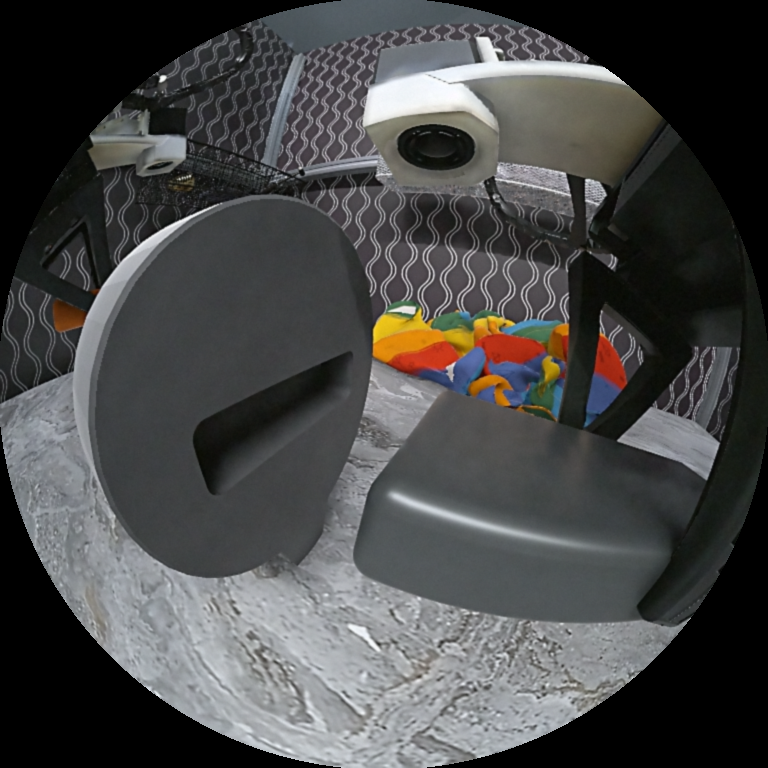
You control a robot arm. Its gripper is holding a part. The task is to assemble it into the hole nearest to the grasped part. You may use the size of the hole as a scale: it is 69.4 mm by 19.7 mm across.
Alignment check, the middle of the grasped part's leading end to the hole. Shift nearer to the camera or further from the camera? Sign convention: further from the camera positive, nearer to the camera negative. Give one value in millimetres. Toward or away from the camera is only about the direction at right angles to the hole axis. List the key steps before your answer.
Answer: Leading end at (412, 444), hole at (297, 406)
Gap along the axis ≈ 34.7 mm
Pushed straight in, it lands at (293, 407)
Its miss has a component of 4.0 px nearer to the camera
Scale that way ≈ 1.95 px/mm
Offset = 4.0 / 1.95 = 2.1 mm
So: 2.1

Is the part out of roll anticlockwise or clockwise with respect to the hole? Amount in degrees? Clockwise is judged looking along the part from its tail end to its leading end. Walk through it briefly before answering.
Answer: Across its leading end, its midline runs from (403, 474) to (422, 411)
Matched to the hole, that would run from (405, 471) to (420, 413)
So it's rolled about 10° clockwise
So: clockwise, 10 degrees

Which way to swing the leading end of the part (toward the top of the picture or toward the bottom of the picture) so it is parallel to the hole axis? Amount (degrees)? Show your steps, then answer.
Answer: Leading end at (412, 444)
50 mm back along its center line: (595, 496)
If it were straight, that would be at (600, 487)
The difference has a component of 10.0 px toward the bottom of the picture
At about 4.0 px/mm, that's 10.0 / 4.0 = 2.5 mm
Its tail end leans asin(2.5 / 50) = 3° that way, so its leading end points toward the top of the picture
So: down, 3 degrees

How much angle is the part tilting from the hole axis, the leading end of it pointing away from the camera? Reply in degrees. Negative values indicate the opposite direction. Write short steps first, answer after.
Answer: Leading end at (412, 444)
50 mm back along its center line: (595, 496)
If it were straight, that would be at (600, 487)
The difference has a component of 2.5 px further from the camera
At about 1.93 px/mm, that's 2.5 / 1.93 = 1.3 mm
Its tail end leans asin(1.3 / 50) = 1° that way, so its leading end points nearer to the camera
So: -1
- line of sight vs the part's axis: 84 degrees
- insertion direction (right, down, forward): [-0.93, -0.22, 0.29]
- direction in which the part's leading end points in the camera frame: [-0.92, -0.28, 0.28]
